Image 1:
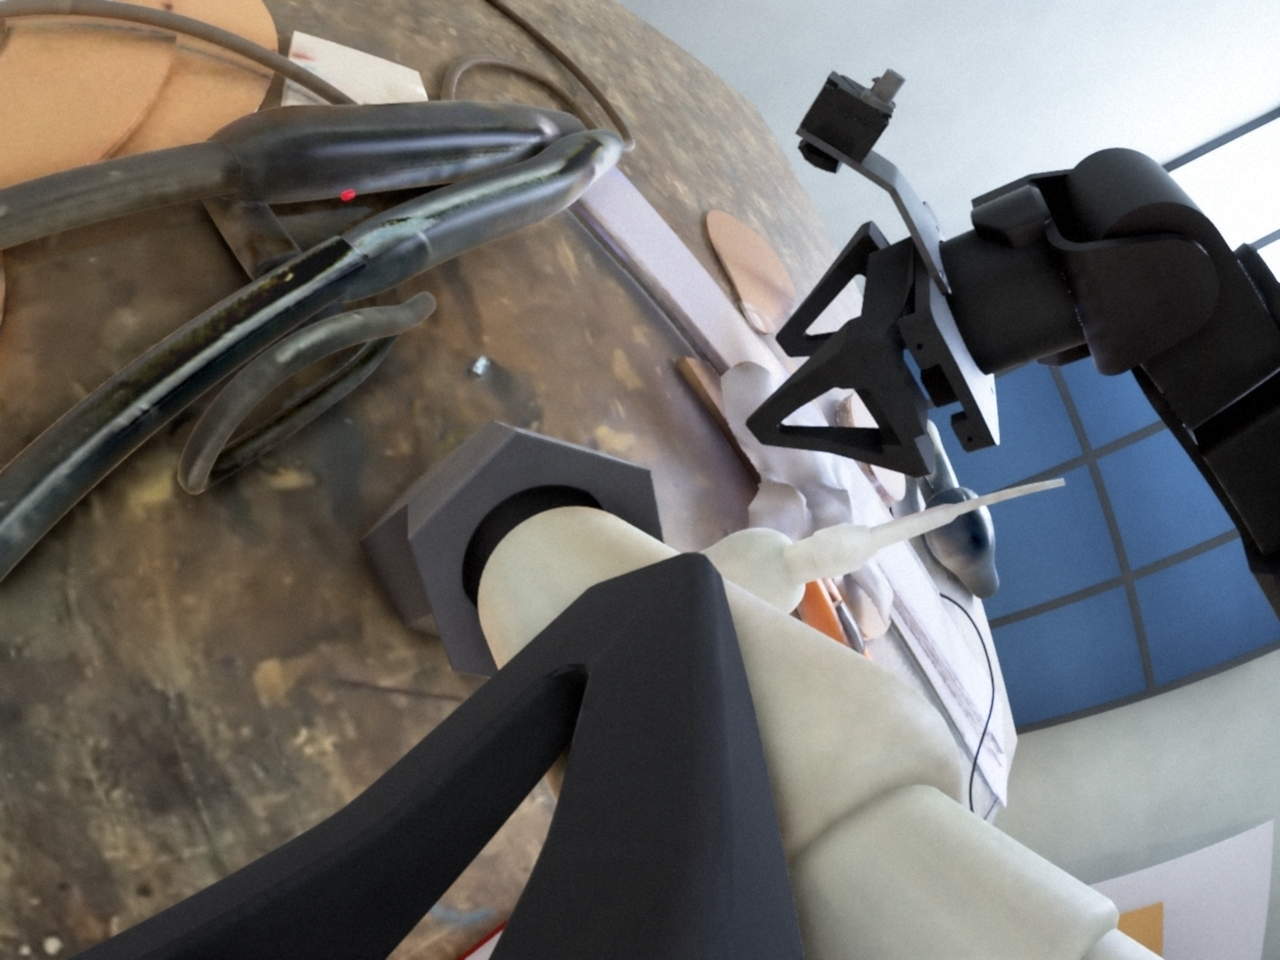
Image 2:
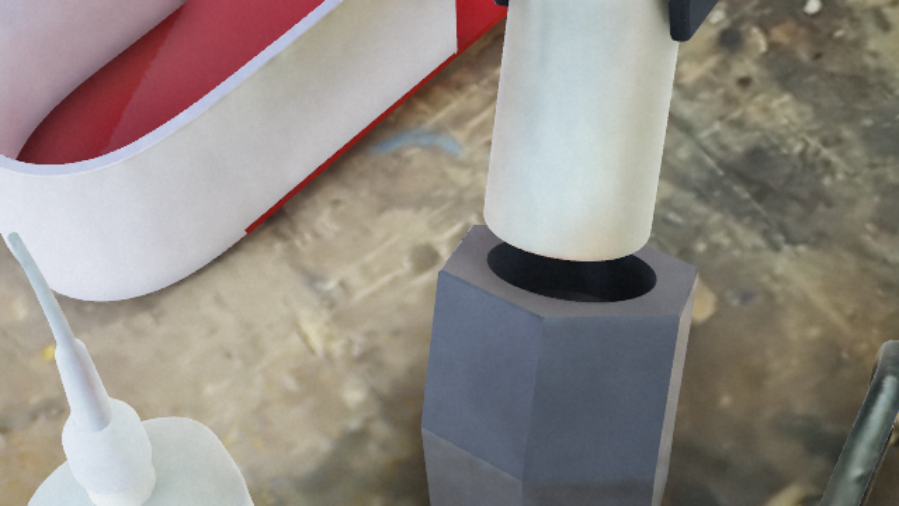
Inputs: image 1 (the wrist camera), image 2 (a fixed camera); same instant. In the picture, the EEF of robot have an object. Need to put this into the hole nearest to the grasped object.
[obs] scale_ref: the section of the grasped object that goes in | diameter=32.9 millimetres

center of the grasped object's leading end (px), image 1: (567, 594)
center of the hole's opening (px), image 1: (551, 573)
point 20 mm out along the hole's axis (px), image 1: (581, 610)
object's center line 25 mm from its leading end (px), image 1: (616, 649)
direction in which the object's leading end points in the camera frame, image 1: [-0.38, -0.14, 0.91]
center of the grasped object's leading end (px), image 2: (565, 231)
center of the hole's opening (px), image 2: (571, 268)
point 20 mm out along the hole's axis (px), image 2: (584, 173)
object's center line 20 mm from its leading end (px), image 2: (578, 136)
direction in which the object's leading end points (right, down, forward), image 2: [-0.10, 0.92, 0.38]
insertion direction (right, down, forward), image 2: [-0.11, 0.92, 0.37]
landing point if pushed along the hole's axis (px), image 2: (560, 265)
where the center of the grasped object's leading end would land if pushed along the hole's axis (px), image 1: (557, 582)
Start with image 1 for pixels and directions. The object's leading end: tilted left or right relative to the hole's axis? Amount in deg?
1 degree left
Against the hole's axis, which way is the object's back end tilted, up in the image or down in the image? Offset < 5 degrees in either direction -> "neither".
neither
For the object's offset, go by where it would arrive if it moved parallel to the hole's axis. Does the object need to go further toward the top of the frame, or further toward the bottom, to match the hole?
Further toward the top
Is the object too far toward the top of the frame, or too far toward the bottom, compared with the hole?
Too far toward the bottom
